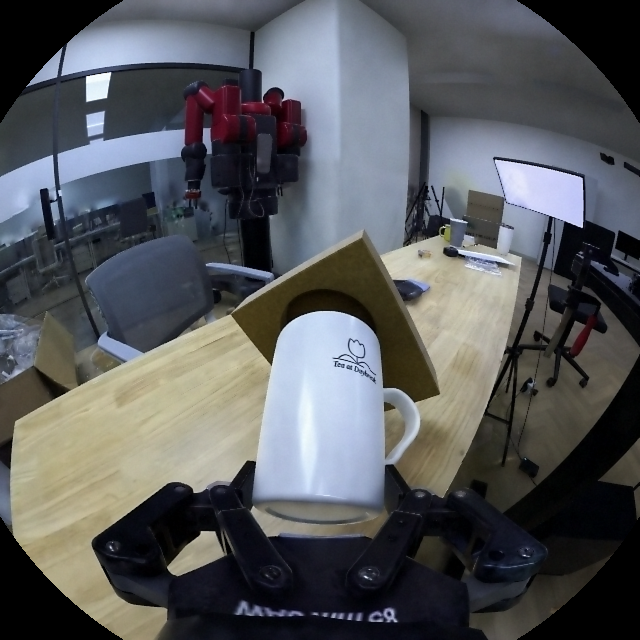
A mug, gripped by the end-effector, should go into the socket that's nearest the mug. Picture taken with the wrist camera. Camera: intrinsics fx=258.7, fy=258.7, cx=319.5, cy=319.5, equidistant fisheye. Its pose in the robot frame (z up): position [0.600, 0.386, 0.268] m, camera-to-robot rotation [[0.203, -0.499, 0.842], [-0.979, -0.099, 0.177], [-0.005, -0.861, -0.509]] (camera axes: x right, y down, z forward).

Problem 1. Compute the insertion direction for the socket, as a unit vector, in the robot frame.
[1.00, 0.00, 0.00]

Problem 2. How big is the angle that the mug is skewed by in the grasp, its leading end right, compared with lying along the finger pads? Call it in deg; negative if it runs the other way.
+2.5

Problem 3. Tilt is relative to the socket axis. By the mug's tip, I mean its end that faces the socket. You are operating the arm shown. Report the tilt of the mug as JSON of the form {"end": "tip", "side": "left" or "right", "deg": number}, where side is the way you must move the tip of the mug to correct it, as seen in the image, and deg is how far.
{"end": "tip", "side": "right", "deg": 9.0}

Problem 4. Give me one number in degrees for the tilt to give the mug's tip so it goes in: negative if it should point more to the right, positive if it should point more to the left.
-9.0°

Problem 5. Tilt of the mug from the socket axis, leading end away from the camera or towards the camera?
Towards

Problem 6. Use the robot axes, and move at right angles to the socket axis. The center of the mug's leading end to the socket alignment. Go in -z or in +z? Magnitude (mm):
+z, 1.8 mm

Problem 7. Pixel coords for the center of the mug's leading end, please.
(327, 353)

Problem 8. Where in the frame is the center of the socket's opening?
(327, 334)

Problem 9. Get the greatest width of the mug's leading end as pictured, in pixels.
103 px

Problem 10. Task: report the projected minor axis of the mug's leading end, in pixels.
76 px

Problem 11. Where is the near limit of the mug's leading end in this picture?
(341, 311)

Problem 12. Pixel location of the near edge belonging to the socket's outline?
(340, 291)

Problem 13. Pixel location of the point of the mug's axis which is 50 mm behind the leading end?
(325, 402)

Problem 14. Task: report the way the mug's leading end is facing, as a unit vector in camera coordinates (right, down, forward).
[0.06, -0.58, 0.81]

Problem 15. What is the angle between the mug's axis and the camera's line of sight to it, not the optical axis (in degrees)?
42.7°

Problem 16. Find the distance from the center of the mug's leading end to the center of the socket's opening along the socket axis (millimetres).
24.8 mm

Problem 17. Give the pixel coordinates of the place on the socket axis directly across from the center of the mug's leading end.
(321, 350)

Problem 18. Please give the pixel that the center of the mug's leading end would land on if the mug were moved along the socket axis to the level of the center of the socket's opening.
(332, 336)

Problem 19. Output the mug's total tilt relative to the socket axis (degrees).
9.4°
